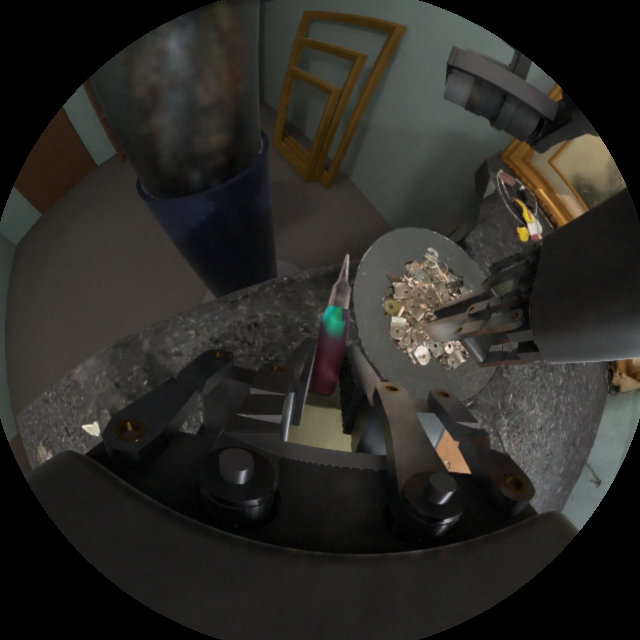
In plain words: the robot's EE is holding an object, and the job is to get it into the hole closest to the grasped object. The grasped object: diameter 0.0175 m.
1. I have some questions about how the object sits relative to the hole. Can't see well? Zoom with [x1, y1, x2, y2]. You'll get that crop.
[270, 280, 420, 430]
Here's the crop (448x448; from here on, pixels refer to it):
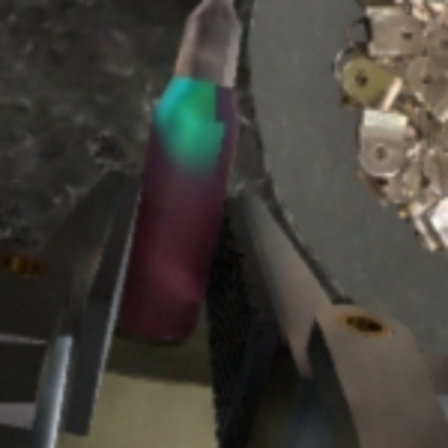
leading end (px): x=156, y=326
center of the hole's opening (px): x=143, y=333
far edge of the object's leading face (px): x=158, y=314
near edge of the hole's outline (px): x=141, y=343
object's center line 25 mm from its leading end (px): x=179, y=210
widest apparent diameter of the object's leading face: 83 px
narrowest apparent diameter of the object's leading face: 26 px
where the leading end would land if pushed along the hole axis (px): x=151, y=347
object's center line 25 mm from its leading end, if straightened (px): x=178, y=208
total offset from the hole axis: 11.3 mm
